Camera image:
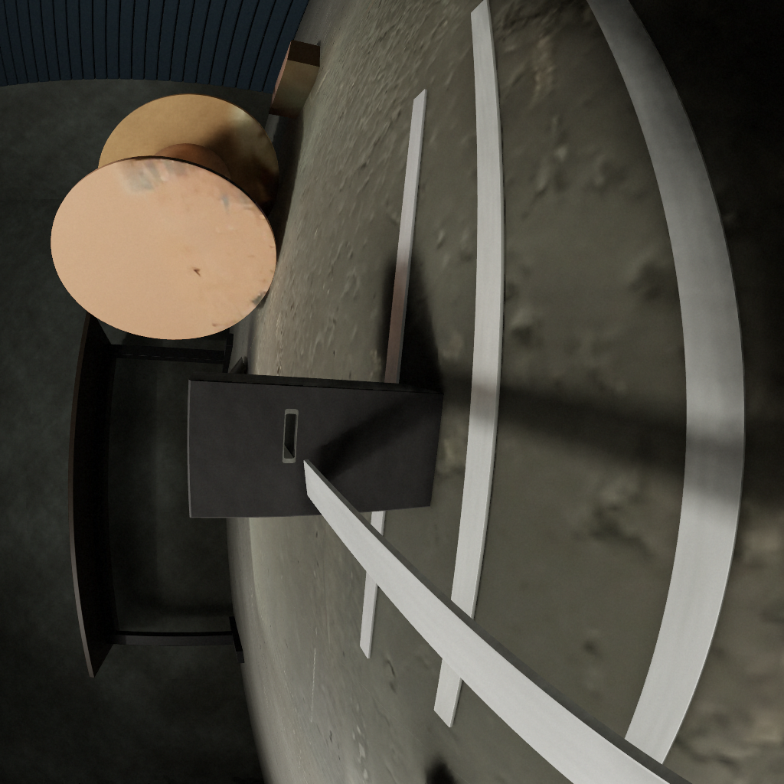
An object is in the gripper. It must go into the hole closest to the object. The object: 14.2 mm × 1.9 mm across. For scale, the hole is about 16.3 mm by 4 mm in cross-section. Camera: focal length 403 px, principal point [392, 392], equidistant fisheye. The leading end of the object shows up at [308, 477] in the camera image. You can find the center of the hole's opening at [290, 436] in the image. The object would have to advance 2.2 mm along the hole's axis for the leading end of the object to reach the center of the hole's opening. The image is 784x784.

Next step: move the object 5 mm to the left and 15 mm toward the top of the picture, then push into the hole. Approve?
Not yet. Roll the object 9° clockwise, as seen from its back end. Then make that move, and guide it straight in.

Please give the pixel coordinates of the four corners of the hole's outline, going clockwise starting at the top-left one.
[285, 413], [297, 413], [294, 458], [283, 458]

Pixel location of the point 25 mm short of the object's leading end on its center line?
[329, 503]

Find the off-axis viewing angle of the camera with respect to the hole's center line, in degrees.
17

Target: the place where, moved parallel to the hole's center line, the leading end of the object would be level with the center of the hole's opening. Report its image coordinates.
[306, 475]
